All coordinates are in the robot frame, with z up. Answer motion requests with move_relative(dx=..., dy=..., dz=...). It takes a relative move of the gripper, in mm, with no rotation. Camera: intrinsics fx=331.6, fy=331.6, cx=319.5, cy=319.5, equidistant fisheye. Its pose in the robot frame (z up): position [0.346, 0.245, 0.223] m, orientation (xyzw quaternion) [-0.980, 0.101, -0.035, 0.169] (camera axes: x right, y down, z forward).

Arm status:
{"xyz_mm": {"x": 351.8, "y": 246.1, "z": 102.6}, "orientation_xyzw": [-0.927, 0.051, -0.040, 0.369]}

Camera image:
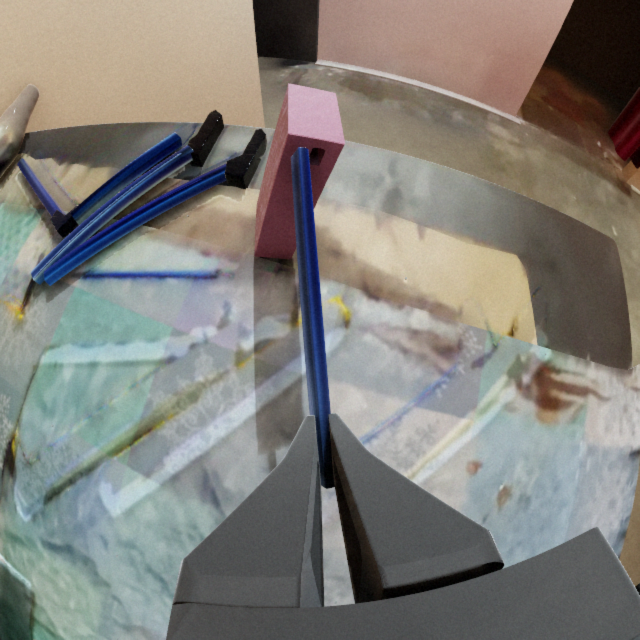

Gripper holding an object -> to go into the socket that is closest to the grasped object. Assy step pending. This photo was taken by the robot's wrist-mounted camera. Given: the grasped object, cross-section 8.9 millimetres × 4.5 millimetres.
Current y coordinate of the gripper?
246.1

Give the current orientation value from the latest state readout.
[-0.927, 0.051, -0.040, 0.369]
